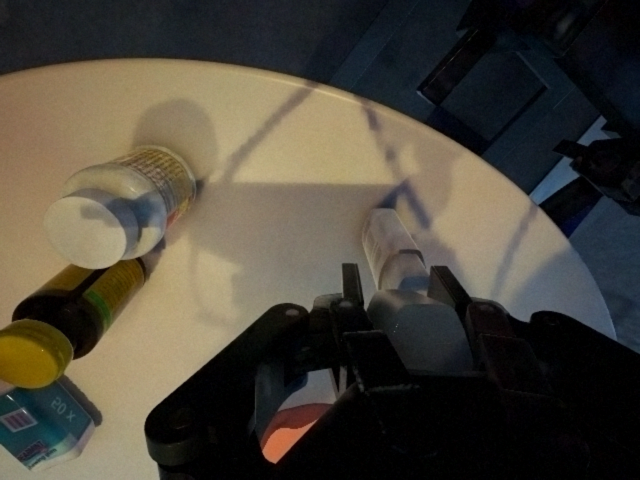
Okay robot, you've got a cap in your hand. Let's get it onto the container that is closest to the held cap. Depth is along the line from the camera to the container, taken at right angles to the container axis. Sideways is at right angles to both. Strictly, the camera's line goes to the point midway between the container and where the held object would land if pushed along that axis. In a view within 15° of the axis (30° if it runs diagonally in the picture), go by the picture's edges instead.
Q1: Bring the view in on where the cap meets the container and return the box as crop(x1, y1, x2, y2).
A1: crop(180, 180, 480, 480)
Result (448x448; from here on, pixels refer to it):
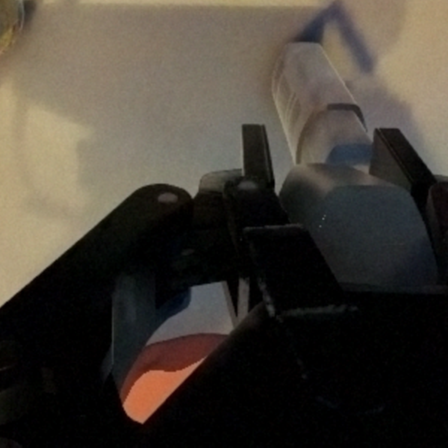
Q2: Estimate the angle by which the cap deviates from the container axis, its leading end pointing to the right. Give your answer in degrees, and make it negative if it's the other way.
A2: -10
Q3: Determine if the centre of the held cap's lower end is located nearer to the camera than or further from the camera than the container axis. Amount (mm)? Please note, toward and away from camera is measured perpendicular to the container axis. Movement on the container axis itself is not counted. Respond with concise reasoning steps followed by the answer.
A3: Leading end at (320, 244), container at (348, 192)
Gap along the axis ≈ 42.1 mm
Pushed straight on, it lands at (295, 162)
Its miss has a component of 44.6 px nearer to the camera
Scale that way ≈ 2.31 px/mm
Offset = 44.6 / 2.31 = 19.3 mm
Answer: nearer, 19.3 mm
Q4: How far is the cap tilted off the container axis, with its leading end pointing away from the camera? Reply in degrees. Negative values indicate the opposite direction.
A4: 26
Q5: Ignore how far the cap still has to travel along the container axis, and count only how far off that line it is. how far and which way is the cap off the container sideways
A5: 13.8 mm left
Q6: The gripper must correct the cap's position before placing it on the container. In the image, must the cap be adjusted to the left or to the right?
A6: To the right
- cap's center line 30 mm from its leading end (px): (350, 278)
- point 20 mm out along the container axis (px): (363, 228)
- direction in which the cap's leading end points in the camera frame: [-0.02, 0.04, 1.00]
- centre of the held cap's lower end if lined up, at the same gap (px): (384, 278)
